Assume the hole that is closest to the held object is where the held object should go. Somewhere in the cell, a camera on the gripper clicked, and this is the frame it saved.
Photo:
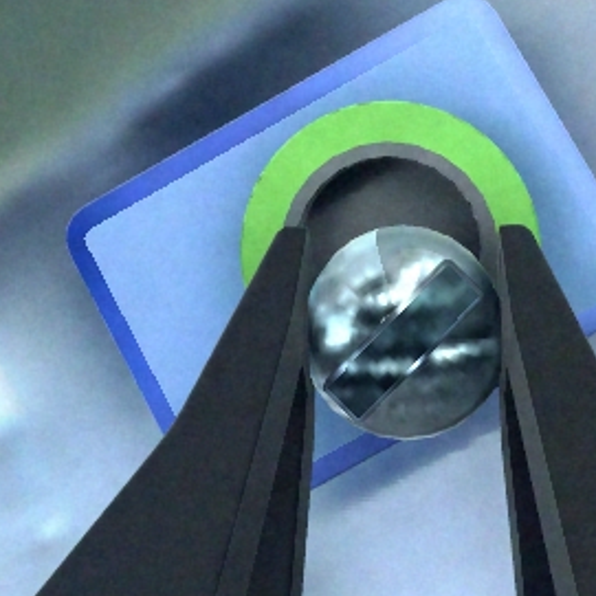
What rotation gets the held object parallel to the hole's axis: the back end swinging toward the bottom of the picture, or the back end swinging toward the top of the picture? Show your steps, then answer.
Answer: Leading end at (404, 320)
10 mm back along its center line: (403, 337)
If it were straight, that would be at (402, 333)
The difference has a component of 4.8 px toward the bottom of the picture
At about 9.23 px/mm, that's 4.8 / 9.23 = 0.5 mm
Its back end leans asin(0.5 / 10) = 3° that way, so its leading end points toward the top of the picture
Final answer: Up

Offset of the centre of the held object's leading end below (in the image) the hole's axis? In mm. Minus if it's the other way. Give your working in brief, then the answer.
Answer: Leading end at (404, 320), hole at (388, 250)
Gap along the axis ≈ 4.6 mm
Pushed straight in, it lands at (405, 315)
Its miss has a component of 64.7 px toward the bottom of the picture
Scale that way ≈ 8.13 px/mm
Offset = 64.7 / 8.13 = 8.0 mm
Final answer: 8.0

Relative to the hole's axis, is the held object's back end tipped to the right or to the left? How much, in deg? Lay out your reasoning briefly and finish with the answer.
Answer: Leading end at (404, 320)
10 mm back along its center line: (403, 337)
If it were straight, that would be at (402, 333)
The difference has a component of 0.5 px to the right
At about 9.08 px/mm, that's 0.5 / 9.08 = 0.1 mm
Its back end leans asin(0.1 / 10) = 1° that way, so its leading end points to the left
Final answer: Right, 1°

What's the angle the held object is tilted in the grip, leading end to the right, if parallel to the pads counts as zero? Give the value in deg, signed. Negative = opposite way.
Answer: 0

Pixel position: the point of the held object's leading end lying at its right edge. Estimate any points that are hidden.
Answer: (501, 321)

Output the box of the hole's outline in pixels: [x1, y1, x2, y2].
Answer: [294, 155, 484, 347]

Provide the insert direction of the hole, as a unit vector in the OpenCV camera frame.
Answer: [0.09, 0.09, 0.99]

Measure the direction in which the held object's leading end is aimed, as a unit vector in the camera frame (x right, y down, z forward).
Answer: [0.09, 0.04, 1.00]

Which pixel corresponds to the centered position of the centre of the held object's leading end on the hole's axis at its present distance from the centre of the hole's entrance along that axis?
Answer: (387, 253)

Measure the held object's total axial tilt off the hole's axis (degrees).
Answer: 3°
